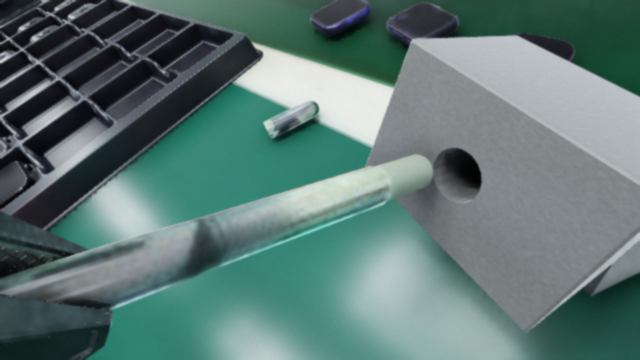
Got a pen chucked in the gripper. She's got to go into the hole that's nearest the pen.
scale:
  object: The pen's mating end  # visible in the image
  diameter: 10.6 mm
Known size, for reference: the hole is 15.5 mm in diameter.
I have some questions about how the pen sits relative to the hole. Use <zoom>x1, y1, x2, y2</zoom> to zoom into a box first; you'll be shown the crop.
<zoom>320, 60, 520, 260</zoom>
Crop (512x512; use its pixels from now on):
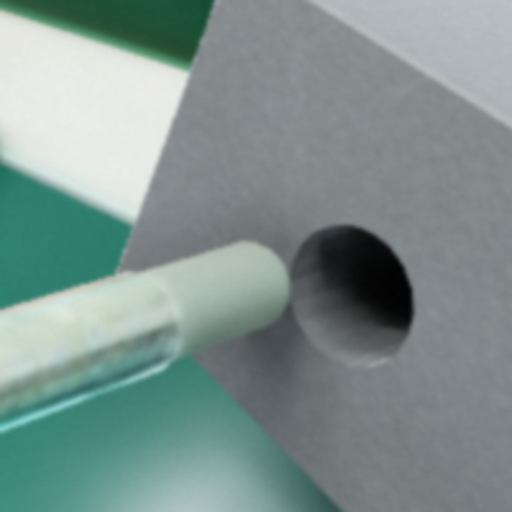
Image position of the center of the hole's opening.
(347, 296)
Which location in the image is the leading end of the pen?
(260, 281)
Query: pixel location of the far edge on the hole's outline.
(293, 312)
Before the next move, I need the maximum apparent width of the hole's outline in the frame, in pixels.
146
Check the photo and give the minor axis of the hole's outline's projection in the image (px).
118
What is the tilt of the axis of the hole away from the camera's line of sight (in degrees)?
39.3
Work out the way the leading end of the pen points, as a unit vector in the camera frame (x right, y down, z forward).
[0.82, -0.25, 0.52]
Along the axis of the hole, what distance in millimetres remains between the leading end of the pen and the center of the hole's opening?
3.6 mm
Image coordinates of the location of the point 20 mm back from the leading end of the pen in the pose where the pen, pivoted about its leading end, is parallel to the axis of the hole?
(126, 321)
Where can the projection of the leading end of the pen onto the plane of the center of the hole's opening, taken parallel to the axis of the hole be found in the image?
(282, 274)
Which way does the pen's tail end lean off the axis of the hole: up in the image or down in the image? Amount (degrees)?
1.5 degrees down
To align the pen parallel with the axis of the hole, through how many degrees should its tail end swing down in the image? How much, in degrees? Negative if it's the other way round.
-1.5
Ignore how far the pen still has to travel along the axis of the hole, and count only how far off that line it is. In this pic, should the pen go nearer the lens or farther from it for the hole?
Nearer
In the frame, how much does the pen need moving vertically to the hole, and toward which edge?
4.4 mm, toward the bottom edge
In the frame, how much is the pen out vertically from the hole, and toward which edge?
4.4 mm, toward the top edge
